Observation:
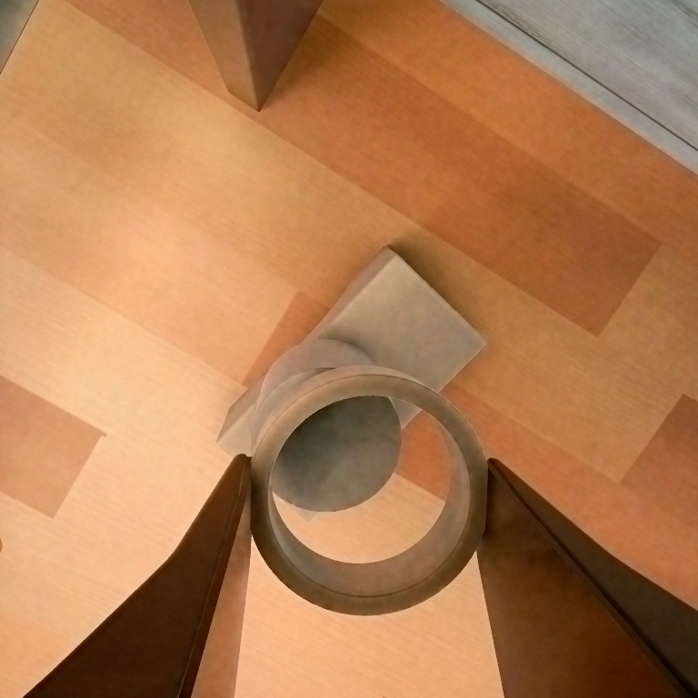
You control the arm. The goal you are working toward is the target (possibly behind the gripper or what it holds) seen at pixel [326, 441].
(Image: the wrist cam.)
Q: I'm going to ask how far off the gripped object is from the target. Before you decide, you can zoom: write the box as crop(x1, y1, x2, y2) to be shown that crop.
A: crop(180, 280, 510, 610)
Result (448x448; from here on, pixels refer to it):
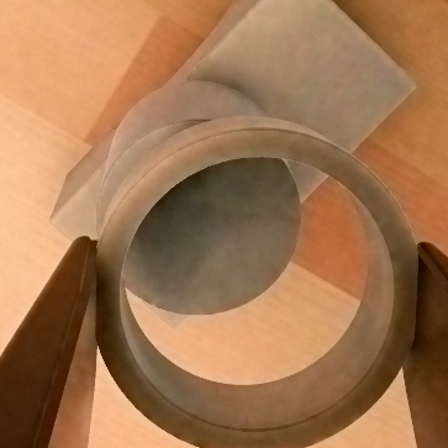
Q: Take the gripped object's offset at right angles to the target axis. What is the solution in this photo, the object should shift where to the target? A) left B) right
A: A
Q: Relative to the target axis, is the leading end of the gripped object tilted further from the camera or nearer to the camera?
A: Further
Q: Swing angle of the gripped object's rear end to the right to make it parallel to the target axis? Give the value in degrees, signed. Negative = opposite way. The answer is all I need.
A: -3
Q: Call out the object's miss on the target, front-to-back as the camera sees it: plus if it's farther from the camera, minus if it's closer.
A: +4.9 mm
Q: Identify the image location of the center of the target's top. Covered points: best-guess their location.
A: (199, 219)
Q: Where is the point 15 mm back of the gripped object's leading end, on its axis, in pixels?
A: (258, 294)
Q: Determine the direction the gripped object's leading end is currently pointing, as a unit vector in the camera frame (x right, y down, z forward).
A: [-0.08, -0.07, 0.99]
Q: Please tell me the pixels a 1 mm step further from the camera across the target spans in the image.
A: 6.9
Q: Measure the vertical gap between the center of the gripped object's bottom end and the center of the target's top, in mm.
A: 6.0 mm
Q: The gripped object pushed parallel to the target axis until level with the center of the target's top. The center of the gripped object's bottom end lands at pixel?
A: (243, 248)
